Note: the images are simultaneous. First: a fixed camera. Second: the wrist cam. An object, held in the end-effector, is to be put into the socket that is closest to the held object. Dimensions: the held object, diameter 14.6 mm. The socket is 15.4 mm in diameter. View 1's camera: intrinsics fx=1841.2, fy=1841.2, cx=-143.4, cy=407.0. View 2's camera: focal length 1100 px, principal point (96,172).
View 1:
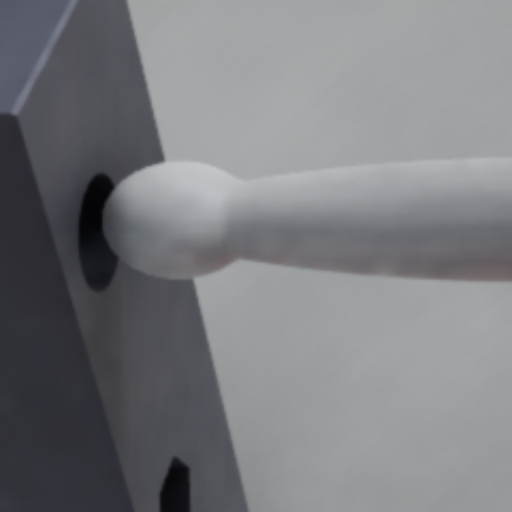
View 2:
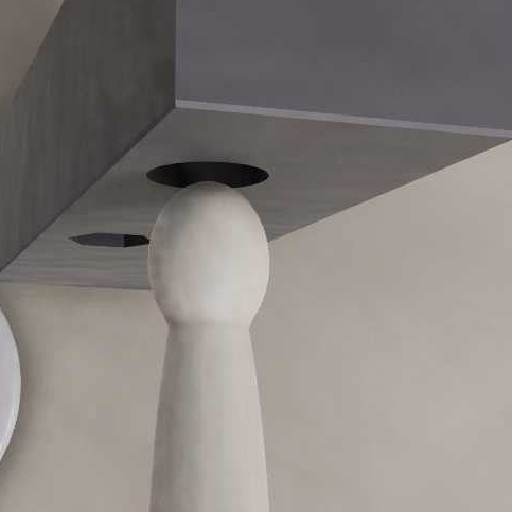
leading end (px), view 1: (104,220)
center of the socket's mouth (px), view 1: (100,233)
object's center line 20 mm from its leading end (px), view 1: (258,220)
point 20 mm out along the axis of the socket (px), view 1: (252,235)
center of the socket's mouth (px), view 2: (207,176)
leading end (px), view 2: (208,182)
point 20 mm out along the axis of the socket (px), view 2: (206,335)
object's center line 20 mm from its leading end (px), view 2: (208,346)
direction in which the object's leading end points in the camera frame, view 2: [0.02, -0.97, 0.23]
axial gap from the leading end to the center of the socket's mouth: 1.5 mm
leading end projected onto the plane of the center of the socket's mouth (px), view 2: (208,170)
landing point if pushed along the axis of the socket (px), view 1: (93,220)
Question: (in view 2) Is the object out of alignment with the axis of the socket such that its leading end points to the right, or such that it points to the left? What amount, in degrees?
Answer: 0°
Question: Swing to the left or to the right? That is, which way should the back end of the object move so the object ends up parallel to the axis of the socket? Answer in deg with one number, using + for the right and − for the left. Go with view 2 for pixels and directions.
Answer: 0
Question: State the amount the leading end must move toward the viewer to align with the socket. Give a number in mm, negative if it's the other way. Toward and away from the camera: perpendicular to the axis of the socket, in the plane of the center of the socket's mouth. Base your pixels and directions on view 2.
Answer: -3.0
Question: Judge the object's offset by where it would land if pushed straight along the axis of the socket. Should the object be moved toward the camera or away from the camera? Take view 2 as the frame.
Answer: away from the camera
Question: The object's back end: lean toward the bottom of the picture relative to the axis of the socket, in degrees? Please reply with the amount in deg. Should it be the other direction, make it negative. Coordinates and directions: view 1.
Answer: -1
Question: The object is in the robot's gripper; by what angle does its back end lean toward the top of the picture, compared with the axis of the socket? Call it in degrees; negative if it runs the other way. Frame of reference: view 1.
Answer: 1
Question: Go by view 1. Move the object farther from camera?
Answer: Yes
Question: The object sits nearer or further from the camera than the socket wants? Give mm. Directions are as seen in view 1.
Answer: Nearer, 2.5 mm.
